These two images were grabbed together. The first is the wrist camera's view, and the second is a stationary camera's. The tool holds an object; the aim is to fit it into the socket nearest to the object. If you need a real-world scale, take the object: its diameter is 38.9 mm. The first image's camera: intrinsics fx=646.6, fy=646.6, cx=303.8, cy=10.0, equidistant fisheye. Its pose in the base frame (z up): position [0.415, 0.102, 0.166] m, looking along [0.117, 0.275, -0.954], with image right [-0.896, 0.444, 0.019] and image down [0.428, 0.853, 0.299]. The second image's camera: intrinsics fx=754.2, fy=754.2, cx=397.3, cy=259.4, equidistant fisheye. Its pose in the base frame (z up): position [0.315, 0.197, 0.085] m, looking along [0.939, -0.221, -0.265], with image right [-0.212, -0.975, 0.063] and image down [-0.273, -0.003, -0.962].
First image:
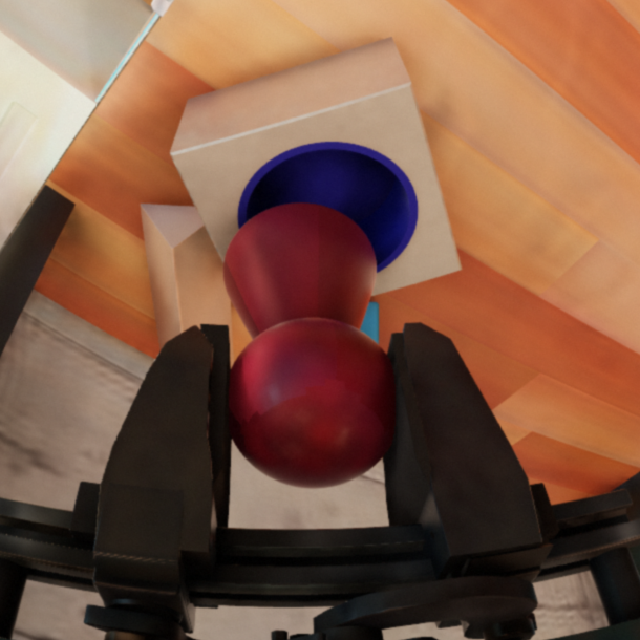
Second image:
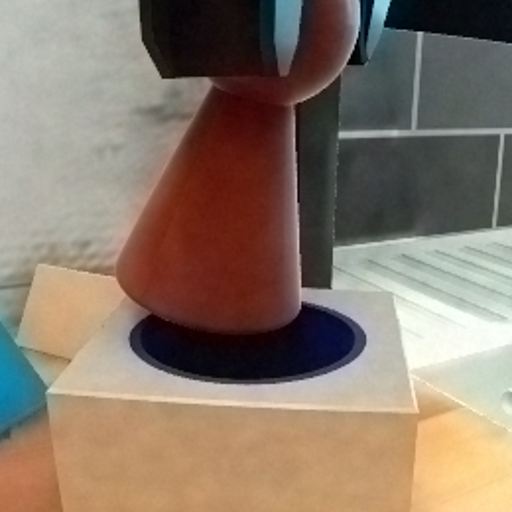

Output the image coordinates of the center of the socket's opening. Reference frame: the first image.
(328, 219)
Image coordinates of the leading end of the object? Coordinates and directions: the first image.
(299, 270)
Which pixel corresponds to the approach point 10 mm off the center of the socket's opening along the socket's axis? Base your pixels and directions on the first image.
(330, 243)
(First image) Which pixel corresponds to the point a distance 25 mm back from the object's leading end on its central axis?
(303, 319)
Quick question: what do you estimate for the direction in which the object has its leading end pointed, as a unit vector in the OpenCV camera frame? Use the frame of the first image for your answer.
[-0.04, -0.05, 1.00]
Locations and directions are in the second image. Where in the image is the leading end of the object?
(207, 288)
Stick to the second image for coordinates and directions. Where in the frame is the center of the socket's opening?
(247, 334)
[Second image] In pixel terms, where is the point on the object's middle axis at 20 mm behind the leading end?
(228, 197)
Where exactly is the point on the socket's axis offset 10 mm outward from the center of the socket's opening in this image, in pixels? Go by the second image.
(247, 284)
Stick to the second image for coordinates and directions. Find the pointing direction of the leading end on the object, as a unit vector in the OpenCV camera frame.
[-0.29, 0.90, 0.33]
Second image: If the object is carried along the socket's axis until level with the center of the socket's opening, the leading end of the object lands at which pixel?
(207, 312)
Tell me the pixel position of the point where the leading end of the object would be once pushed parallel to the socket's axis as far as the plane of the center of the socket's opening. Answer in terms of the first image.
(299, 257)
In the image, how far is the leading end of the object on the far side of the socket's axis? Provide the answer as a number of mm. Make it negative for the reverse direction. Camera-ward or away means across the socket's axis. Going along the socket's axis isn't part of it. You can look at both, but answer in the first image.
12.2
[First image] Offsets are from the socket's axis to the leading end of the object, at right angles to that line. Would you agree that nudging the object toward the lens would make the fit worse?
No
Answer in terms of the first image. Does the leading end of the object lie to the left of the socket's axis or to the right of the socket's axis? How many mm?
7.9 mm left
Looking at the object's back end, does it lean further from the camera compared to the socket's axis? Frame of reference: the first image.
no
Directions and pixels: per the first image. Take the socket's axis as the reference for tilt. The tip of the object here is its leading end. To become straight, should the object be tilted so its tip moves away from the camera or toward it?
It should be tilted so its tip moves toward the camera.
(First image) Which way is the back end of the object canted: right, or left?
It's canted right.
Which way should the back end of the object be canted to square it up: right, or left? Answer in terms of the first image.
It should be canted left.
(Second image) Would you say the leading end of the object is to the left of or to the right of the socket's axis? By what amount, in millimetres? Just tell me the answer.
8.0 mm left
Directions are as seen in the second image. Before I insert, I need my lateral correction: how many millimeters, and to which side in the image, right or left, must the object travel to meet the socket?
8.0 mm, right
